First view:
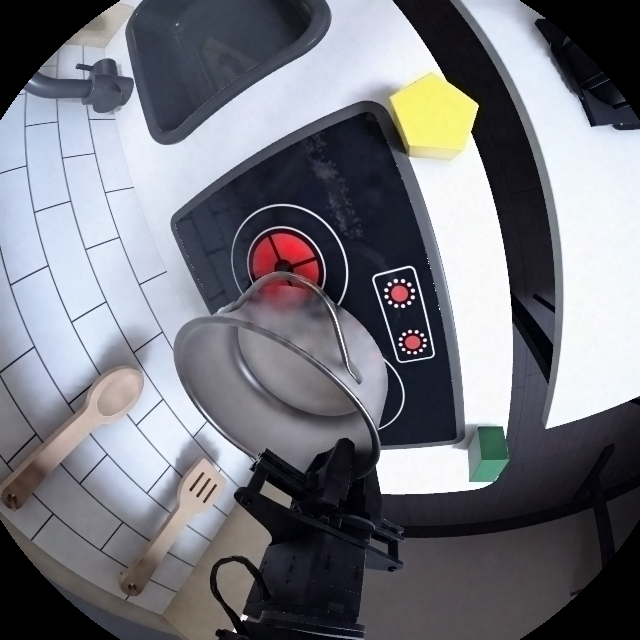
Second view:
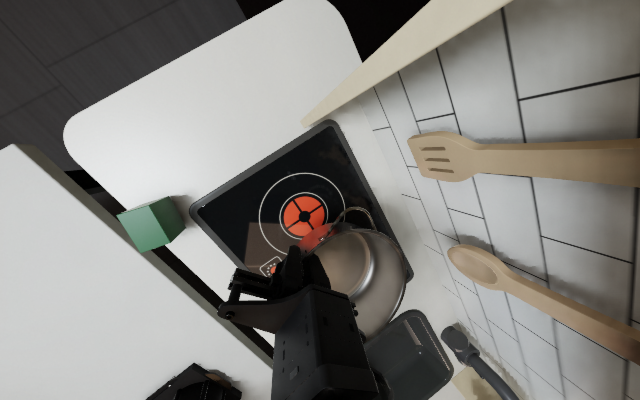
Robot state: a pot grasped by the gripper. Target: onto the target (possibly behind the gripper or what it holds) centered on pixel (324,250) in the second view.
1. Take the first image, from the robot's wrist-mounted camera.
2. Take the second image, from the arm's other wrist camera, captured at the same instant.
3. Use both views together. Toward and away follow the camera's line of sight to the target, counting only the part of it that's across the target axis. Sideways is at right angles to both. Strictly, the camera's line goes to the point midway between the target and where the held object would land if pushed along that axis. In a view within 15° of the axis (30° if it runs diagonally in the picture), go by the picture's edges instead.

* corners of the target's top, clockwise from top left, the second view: (194, 210), (332, 123), (411, 276), (318, 346)
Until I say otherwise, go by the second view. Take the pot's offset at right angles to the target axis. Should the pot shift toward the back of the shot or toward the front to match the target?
Toward the front
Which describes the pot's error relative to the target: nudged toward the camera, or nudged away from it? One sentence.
It's nudged away from the camera.
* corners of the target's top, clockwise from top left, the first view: (173, 223), (372, 108), (457, 439), (293, 444)
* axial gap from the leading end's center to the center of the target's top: 33.7 mm
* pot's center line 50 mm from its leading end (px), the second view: (352, 291)
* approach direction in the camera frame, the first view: [0.32, -0.45, 0.83]
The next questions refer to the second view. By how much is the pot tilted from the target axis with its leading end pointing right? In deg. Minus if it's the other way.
-4.4
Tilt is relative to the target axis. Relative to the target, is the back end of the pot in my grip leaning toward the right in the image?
Yes
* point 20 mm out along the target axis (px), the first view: (309, 352)
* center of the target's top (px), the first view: (319, 337)
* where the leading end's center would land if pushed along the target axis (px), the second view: (324, 252)
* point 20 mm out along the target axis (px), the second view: (329, 257)
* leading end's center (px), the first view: (303, 361)
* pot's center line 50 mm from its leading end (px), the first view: (262, 419)
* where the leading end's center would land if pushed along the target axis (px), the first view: (320, 334)
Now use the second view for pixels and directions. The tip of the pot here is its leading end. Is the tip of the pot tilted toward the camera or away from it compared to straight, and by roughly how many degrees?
Away from the camera, 2.1°
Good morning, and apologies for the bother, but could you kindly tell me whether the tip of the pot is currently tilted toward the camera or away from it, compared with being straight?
Away
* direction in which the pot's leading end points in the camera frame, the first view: [0.38, -0.49, 0.78]
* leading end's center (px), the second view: (332, 265)
